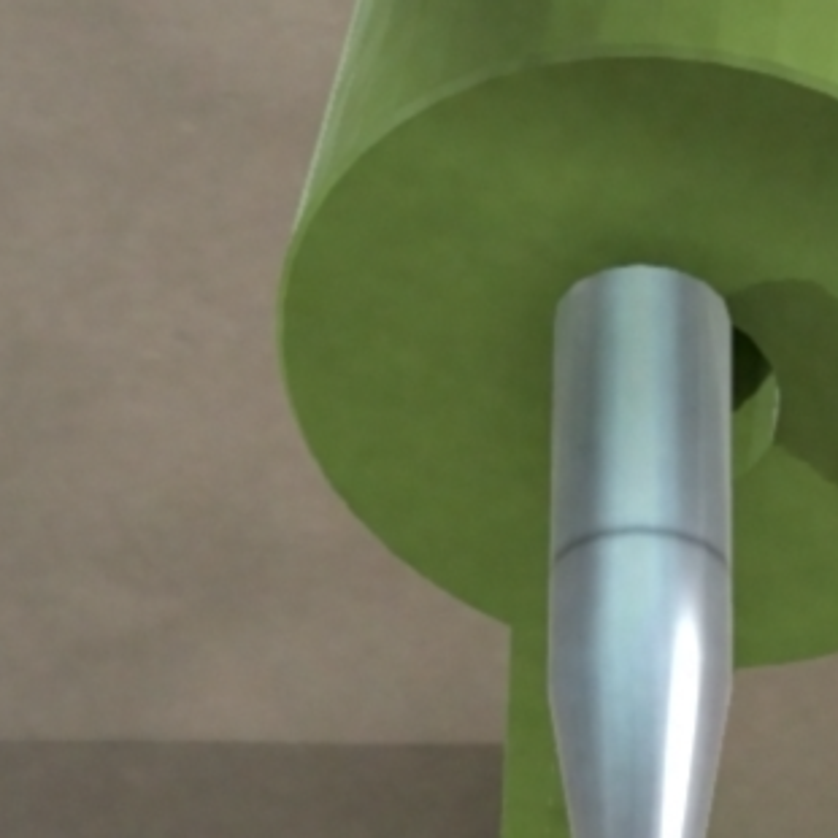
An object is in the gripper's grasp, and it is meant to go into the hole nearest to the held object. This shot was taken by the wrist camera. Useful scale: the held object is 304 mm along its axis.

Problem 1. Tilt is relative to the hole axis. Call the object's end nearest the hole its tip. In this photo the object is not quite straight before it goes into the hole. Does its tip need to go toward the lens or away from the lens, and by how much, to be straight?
Away from the lens, 20°

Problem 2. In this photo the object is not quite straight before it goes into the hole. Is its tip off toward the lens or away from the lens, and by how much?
Toward the lens, 20°

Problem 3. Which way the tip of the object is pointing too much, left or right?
It points too much to the left.

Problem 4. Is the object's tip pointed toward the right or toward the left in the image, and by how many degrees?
Toward the left, 7°

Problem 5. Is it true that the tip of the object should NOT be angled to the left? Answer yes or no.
yes

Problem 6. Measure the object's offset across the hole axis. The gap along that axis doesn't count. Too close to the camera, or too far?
Too close.

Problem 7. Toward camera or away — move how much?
11.9 mm away from the camera.

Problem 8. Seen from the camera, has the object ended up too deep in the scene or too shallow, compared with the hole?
Too shallow

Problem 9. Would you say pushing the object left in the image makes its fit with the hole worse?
Yes
